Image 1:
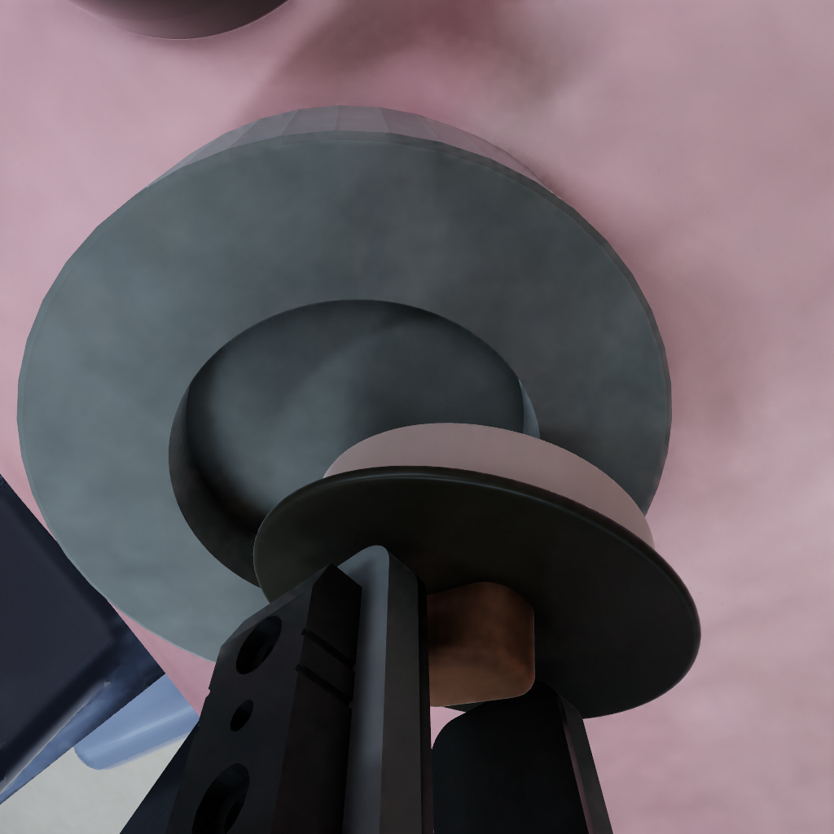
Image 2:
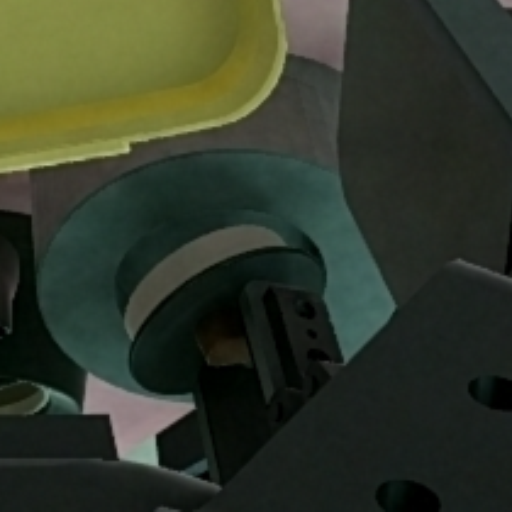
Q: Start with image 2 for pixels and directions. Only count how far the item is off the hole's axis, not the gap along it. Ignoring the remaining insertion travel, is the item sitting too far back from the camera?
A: No.
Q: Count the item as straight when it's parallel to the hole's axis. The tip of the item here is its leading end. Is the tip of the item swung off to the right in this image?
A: No.
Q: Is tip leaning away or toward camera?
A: toward
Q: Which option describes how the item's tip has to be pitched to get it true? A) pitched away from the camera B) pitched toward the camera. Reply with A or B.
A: A
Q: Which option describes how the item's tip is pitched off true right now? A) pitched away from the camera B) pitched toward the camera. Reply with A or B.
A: B
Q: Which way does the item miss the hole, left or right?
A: left
